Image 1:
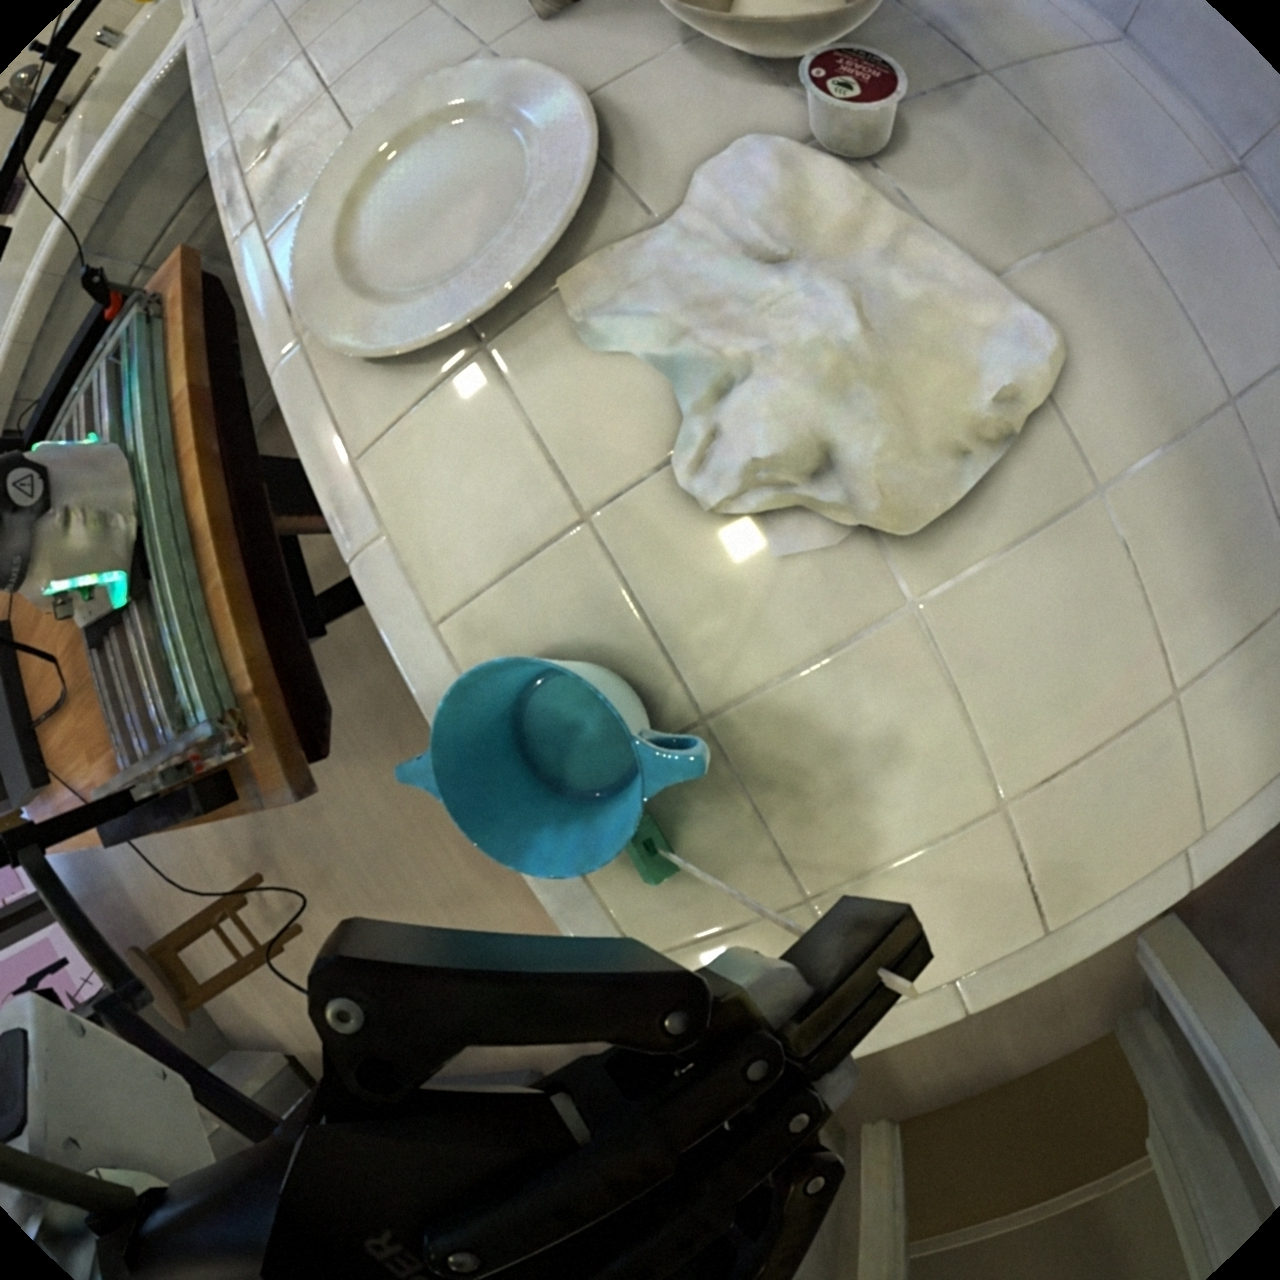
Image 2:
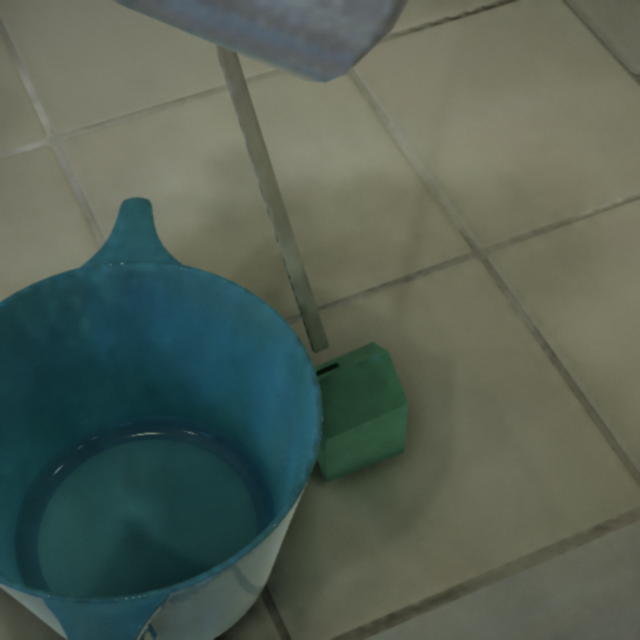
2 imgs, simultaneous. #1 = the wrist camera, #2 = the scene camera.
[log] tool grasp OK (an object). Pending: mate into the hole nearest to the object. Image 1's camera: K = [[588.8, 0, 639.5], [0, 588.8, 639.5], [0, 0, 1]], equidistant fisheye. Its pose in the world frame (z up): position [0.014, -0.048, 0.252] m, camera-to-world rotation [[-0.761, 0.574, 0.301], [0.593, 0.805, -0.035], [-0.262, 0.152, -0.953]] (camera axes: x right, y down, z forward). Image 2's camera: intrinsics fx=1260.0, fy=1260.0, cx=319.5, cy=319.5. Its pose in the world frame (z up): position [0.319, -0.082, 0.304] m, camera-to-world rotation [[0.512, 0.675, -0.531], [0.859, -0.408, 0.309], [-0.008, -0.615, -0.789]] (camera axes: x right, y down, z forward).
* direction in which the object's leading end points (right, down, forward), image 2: [0.28, 0.90, 0.34]
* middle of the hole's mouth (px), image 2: [324, 370]
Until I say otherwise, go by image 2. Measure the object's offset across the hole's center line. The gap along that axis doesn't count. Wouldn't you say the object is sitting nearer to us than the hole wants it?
No
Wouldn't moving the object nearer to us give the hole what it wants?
Yes
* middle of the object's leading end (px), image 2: [321, 349]
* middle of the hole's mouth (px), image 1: [650, 847]
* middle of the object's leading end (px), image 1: [658, 849]
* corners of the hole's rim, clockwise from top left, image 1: [641, 841], [650, 836], [659, 852], [650, 858]
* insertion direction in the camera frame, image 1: [-0.32, 0.28, 0.91]
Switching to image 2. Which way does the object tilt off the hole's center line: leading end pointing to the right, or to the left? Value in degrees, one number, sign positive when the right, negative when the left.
-4
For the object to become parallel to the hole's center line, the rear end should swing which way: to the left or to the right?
left
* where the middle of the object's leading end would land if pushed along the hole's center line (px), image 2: [328, 367]
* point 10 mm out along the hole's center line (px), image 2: [312, 337]
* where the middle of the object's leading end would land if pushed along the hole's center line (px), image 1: [653, 848]
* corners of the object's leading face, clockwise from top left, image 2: [313, 352], [328, 346], [330, 347], [314, 353]
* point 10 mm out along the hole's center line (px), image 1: [658, 848]
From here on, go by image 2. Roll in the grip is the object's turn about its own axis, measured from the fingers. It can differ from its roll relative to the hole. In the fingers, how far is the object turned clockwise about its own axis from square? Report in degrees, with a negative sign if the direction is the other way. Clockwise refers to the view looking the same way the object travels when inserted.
-2
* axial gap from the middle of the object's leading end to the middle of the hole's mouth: 5.4 mm
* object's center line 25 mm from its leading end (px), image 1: [673, 858]
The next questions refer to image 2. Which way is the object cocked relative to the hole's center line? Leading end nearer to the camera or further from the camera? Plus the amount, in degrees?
7° further
